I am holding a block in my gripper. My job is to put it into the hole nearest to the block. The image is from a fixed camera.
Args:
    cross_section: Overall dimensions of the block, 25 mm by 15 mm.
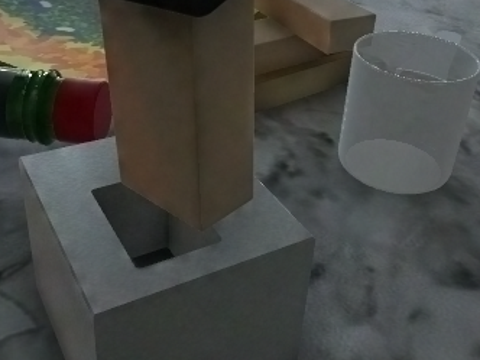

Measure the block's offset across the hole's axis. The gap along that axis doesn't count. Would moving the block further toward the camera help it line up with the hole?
No
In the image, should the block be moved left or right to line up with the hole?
Left
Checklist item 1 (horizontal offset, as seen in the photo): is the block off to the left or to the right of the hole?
Right
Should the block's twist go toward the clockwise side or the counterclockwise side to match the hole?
clockwise
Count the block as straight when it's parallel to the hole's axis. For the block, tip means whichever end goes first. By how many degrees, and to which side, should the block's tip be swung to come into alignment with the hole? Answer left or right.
4 degrees, left
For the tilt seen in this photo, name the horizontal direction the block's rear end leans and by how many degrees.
Left, 4°
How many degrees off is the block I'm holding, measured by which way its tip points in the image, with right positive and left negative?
4°
